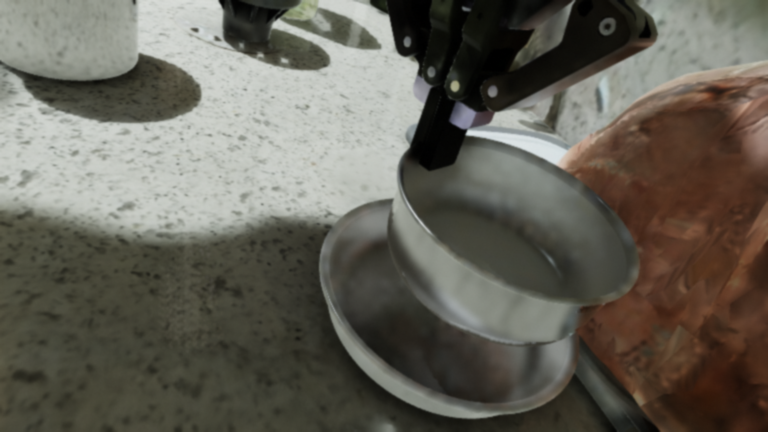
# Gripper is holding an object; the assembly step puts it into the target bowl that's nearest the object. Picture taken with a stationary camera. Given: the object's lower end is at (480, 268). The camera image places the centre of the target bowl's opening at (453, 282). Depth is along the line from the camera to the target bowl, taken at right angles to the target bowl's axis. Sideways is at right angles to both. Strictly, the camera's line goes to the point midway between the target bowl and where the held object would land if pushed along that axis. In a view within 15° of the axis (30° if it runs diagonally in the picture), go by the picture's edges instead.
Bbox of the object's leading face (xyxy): [392, 208, 566, 347]
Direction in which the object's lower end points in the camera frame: [-0.27, 0.75, 0.61]

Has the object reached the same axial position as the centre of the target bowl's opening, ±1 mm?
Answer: No
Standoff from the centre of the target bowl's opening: 8 mm
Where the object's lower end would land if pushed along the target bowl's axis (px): (473, 279)

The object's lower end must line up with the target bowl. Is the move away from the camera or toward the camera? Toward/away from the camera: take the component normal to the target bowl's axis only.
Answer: Toward

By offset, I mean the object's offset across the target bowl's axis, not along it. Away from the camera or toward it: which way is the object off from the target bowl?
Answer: away

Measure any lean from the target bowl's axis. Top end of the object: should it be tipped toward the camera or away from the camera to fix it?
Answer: away

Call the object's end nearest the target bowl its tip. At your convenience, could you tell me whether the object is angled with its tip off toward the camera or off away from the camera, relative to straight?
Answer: Away

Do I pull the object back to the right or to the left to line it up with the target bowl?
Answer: left

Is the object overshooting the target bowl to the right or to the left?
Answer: right

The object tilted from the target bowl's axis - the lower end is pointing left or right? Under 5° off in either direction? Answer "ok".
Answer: ok
